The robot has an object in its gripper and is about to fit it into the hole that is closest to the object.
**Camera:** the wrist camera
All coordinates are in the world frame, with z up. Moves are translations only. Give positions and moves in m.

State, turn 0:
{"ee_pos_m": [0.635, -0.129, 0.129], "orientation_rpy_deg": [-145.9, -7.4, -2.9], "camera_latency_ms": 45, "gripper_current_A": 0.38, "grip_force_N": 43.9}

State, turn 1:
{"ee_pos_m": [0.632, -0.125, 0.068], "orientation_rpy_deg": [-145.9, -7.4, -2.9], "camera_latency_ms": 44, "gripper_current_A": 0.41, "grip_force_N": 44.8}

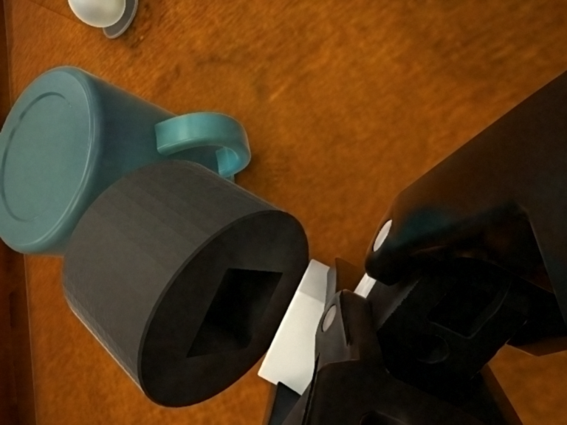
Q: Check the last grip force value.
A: 44.8 N

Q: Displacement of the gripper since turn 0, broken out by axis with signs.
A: [-0.003, 0.004, -0.061]

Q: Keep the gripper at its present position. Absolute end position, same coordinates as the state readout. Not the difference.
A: [0.632, -0.125, 0.068]
